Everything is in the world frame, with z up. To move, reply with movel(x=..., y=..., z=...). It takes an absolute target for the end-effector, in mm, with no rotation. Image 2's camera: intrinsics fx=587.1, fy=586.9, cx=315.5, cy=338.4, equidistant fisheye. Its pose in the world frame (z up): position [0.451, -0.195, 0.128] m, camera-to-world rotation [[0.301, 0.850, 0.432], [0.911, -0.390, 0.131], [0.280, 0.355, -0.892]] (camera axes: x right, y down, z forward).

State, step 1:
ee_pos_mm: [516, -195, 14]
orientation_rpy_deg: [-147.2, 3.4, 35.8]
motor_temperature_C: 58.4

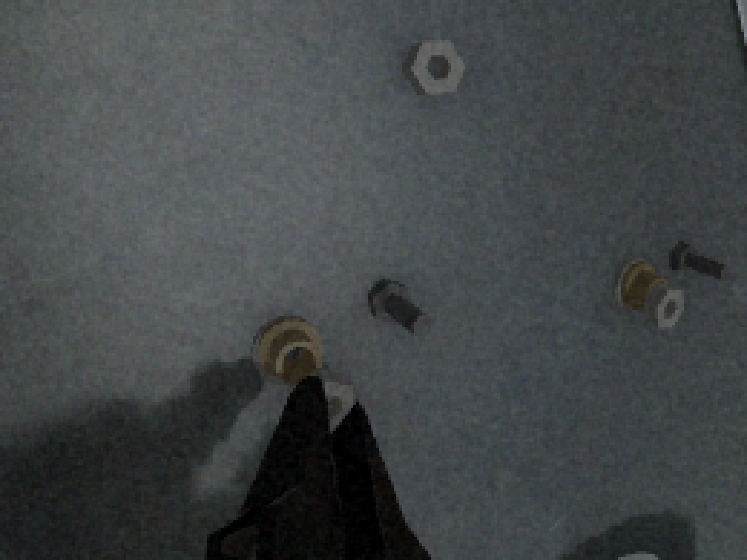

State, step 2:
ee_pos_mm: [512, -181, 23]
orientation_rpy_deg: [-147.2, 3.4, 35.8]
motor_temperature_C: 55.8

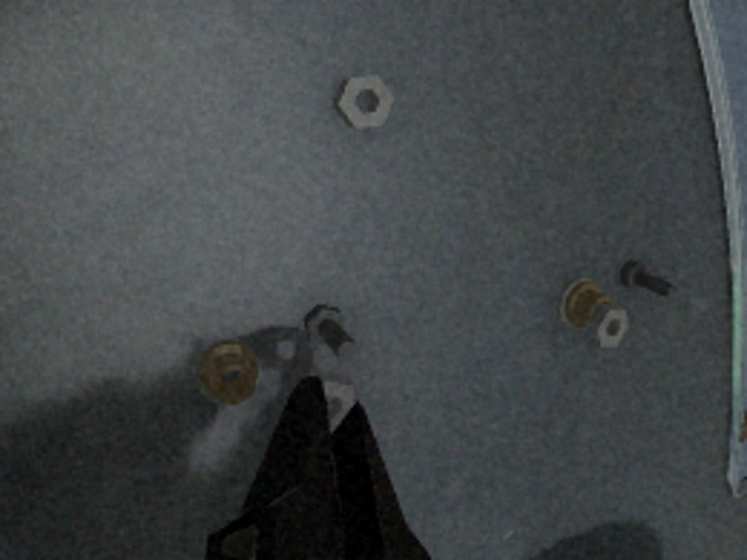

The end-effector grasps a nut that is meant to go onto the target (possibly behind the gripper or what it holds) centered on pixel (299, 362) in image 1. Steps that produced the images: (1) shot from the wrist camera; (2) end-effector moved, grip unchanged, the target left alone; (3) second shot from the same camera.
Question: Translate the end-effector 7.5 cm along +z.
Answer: movel(x=512, y=-181, z=98)
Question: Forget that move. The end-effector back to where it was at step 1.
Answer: movel(x=516, y=-195, z=14)
